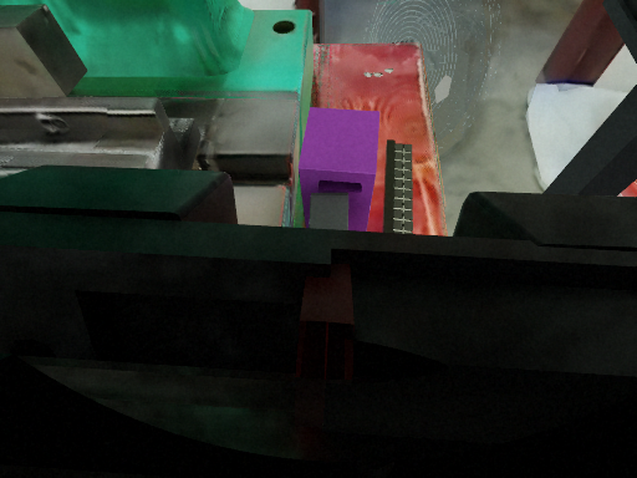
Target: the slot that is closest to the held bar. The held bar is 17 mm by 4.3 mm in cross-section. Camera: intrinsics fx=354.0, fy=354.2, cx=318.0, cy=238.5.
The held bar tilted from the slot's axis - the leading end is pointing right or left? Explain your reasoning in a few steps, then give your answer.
Leading end at (329, 193)
10 mm back along its center line: (329, 214)
If it were straight, that would be at (327, 211)
The difference has a component of 2.1 px right
At about 2.28 px/mm, that's 2.1 / 2.28 = 0.9 mm
Its rear end leans asin(0.9 / 10) = 5° that way, so its leading end points left
Answer: Left
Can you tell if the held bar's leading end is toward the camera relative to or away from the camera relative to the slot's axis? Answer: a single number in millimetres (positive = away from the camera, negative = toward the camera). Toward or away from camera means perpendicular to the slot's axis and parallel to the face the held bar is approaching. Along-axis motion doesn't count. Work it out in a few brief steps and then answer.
Leading end at (329, 193), slot at (339, 186)
Gap along the axis ≈ 1.2 mm
Pushed straight in, it lands at (329, 191)
Its miss has a component of 5.8 px away from the camera
Scale that way ≈ 1.36 px/mm
Offset = 5.8 / 1.36 = 4.3 mm
Answer: +4.3
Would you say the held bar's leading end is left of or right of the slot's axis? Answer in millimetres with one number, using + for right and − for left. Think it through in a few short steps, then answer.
Leading end at (329, 193), slot at (339, 186)
Gap along the axis ≈ 1.2 mm
Pushed straight in, it lands at (329, 191)
Its miss has a component of 8.9 px left
Scale that way ≈ 2.25 px/mm
Offset = 8.9 / 2.25 = 4.0 mm
Answer: -4.0
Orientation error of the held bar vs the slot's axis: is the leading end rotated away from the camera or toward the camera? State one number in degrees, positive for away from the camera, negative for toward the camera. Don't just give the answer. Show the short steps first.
If it were straight, the held bar would be seen about 54° from end-on
It's seen about 68° from end-on
Its rear end leans 68 - 54 = 14° away from the camera, so its leading end points toward the camera
Answer: -14
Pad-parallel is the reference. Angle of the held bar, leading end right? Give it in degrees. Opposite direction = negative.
-1
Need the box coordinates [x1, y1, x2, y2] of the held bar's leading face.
[310, 191, 348, 194]
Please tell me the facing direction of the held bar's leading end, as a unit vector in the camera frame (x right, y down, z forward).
[0.04, -0.97, 0.26]
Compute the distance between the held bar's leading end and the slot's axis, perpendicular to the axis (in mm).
5.8 mm
